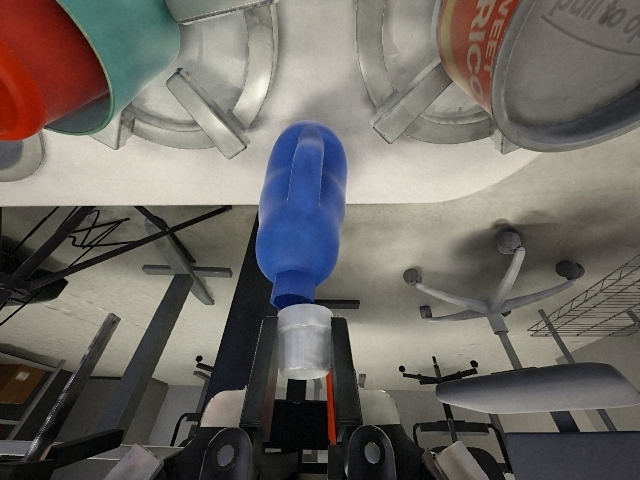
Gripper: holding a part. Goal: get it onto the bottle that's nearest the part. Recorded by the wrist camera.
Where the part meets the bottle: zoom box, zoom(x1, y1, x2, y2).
zoom(230, 250, 380, 400)
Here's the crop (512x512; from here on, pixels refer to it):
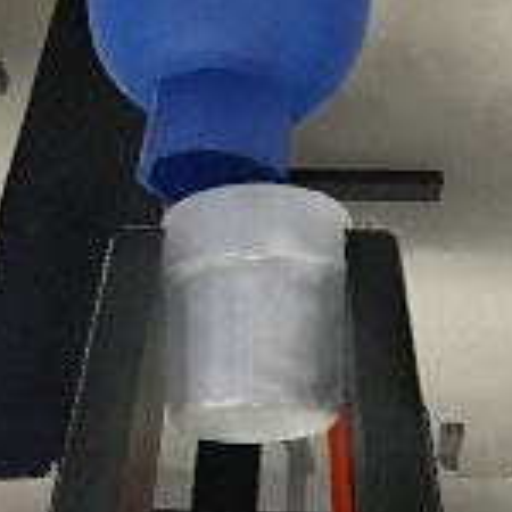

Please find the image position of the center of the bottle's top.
(211,181)

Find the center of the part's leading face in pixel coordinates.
(257,223)

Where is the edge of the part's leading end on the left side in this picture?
(161,221)

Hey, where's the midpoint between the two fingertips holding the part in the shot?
(257,273)

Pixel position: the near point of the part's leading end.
(263,180)

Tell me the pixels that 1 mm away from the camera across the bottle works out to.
3.5

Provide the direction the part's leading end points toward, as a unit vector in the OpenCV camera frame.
[-0.02, -0.75, 0.66]

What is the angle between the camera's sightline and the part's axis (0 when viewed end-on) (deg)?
66°

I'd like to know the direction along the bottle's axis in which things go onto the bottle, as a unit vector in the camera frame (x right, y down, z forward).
[0.03, -0.75, 0.66]

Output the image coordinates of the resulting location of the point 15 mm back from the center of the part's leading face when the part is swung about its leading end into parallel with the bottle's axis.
(248,345)

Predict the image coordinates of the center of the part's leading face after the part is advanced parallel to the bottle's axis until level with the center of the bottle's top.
(259,199)

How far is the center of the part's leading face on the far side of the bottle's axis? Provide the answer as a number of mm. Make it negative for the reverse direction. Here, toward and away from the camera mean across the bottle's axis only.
4.3

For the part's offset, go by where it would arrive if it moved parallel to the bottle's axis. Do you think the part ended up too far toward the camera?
No

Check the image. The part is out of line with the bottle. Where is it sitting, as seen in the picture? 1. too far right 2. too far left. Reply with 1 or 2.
1

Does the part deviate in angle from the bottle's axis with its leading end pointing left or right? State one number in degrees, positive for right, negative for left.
-3

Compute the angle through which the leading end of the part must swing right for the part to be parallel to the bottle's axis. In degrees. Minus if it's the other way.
3

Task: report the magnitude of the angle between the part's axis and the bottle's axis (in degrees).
3°
